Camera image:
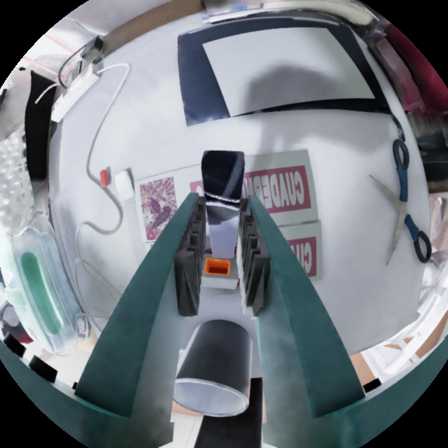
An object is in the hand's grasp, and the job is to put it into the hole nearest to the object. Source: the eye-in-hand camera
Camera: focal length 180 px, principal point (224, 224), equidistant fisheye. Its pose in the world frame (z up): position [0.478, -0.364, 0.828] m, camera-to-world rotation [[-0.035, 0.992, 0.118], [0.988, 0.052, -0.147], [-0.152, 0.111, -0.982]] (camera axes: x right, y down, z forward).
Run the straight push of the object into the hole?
Not yet. Shift the object 5 mm left and 6 mm to the near side. Then push it straight in.
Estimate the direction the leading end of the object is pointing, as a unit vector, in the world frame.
[0.61, -0.10, -0.78]
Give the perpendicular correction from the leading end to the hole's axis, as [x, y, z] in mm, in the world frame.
[5.1, -3.8, 4.5]
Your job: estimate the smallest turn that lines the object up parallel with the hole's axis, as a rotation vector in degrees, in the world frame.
[-1, 0, 0]
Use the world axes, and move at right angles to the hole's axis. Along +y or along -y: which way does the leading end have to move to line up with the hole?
-y
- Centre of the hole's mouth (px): (217, 266)
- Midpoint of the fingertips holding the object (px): (222, 219)
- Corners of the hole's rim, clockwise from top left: (207, 258), (228, 260), (227, 274), (206, 272)
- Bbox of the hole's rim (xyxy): [206, 258, 228, 274]
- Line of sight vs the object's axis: 22°
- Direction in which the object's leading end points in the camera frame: [0.00, 0.51, 0.86]
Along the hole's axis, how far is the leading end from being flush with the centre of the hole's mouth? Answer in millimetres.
Can't tell exactly at this size: roughly 4 to 21 mm. A closer look would settle it.
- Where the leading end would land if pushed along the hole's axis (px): (222, 259)
